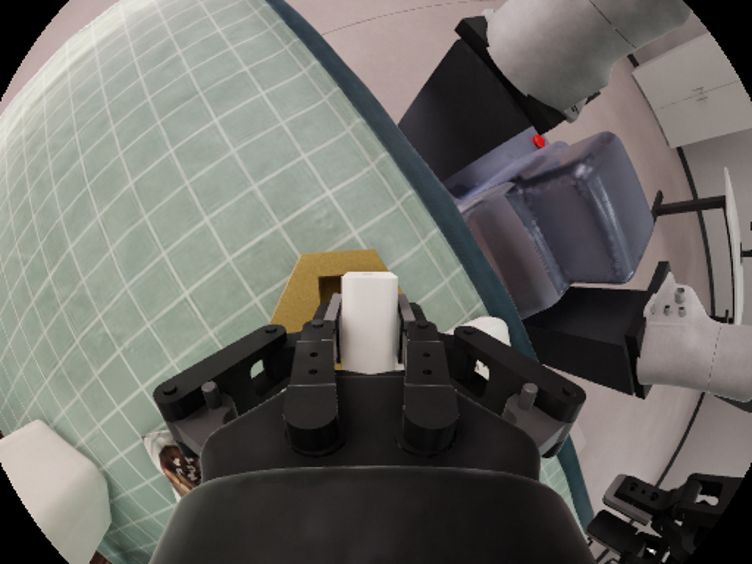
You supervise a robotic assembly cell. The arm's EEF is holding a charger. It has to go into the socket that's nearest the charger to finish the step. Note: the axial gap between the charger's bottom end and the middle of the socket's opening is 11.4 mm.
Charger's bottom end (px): [369, 311]
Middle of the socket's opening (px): [343, 315]
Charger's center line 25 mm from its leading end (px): [369, 320]
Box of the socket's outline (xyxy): [317, 273, 367, 355]
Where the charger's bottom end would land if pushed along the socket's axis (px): [365, 309]
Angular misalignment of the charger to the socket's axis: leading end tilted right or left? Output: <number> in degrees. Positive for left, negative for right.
-12
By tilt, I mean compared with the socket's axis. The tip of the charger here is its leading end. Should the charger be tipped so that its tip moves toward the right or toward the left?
Its tip should move toward the left.
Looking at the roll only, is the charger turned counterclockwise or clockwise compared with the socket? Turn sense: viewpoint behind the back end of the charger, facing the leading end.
Clockwise
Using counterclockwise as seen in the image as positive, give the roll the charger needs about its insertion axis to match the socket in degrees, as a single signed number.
4
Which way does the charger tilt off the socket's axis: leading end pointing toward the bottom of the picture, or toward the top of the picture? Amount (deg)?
Up, 4°
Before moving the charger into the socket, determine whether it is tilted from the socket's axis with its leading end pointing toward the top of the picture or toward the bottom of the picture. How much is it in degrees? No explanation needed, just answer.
Up, 4°
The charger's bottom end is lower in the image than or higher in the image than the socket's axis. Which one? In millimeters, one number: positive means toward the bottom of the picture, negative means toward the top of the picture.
-3.4
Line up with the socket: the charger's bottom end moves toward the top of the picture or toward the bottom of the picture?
Down
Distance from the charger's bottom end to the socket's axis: 15.4 mm
